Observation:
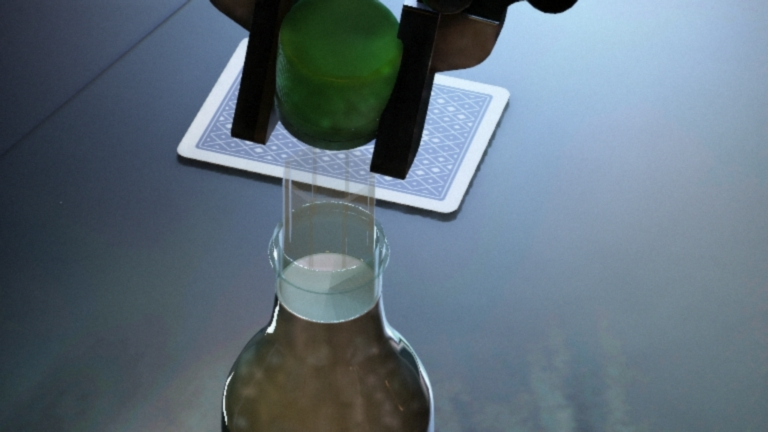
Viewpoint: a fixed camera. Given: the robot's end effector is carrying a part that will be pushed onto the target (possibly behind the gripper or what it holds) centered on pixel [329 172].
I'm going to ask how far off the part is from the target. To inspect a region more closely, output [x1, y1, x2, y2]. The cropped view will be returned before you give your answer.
[200, 0, 500, 300]
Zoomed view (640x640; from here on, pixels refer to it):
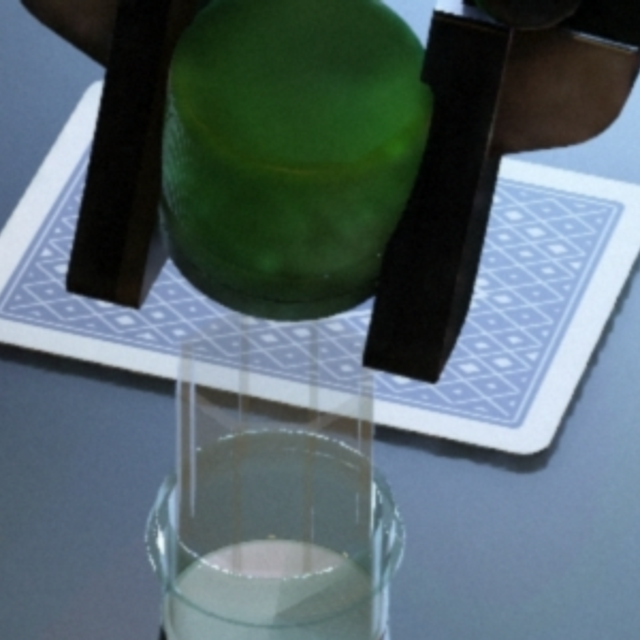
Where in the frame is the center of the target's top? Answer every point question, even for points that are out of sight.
[277, 368]
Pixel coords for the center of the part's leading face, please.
[284, 219]
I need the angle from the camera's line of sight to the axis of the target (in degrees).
50°
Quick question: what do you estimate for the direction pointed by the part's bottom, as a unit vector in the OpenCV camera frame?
[-0.09, 0.56, 0.82]
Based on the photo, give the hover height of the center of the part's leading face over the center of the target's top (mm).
15 mm
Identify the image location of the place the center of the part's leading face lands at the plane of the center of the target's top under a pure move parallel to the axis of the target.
[284, 336]
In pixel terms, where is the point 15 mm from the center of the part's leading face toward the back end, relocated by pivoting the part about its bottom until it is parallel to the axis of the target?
[285, 95]
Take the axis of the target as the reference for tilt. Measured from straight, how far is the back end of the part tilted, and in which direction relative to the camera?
15°, toward the camera
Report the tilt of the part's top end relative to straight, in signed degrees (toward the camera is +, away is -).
+15°
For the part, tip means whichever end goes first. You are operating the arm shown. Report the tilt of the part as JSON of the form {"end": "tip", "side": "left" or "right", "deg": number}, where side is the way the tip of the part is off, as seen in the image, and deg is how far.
{"end": "tip", "side": "left", "deg": 4}
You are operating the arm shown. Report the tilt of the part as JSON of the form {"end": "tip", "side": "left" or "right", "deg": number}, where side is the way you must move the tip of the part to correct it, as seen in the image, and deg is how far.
{"end": "tip", "side": "right", "deg": 4}
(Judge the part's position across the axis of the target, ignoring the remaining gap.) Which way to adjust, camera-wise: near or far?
Near.
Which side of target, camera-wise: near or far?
Far.
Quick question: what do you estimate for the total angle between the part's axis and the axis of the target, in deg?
16°
